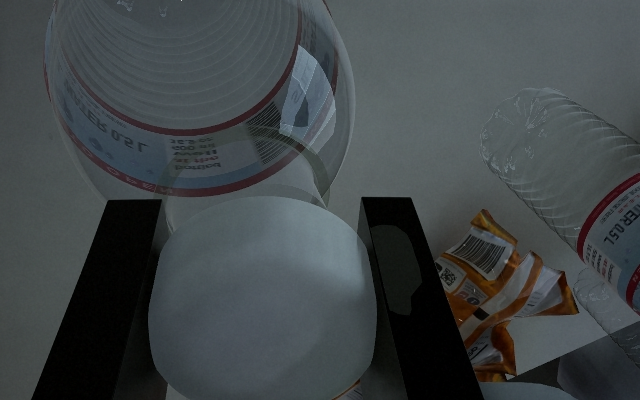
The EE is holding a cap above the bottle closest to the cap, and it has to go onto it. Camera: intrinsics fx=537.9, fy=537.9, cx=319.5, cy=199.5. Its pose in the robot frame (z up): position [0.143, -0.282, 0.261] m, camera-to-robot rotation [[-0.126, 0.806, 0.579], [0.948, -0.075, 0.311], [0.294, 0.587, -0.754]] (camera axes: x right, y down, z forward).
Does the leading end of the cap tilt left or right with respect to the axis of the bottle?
Right
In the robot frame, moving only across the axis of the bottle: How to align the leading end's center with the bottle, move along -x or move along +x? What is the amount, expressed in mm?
-x, 0.4 mm
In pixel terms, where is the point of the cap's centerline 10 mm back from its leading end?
(265, 340)
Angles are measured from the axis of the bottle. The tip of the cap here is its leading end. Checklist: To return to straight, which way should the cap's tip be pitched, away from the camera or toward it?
The tip should be pitched 5° toward the camera.
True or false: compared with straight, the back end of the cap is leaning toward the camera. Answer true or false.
true
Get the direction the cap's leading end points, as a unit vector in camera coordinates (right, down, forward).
[-0.07, -0.57, 0.82]
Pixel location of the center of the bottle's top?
(258, 248)
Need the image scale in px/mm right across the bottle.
7.1
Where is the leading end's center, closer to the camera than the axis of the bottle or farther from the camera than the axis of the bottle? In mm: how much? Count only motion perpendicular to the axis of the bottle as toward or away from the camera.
Farther, 0.3 mm
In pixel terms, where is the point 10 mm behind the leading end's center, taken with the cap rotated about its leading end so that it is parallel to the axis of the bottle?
(284, 340)
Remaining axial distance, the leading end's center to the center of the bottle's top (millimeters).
6.2 mm
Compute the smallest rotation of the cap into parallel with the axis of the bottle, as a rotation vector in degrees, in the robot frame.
[-13, 2, 0]
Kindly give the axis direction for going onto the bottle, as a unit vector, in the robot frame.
[0.00, 0.00, -1.00]
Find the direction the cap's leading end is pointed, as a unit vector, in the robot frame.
[0.03, 0.23, -0.97]
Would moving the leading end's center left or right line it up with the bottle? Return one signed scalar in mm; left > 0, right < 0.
-0.4
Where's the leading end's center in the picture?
(266, 281)
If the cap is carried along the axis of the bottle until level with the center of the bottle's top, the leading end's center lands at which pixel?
(256, 251)
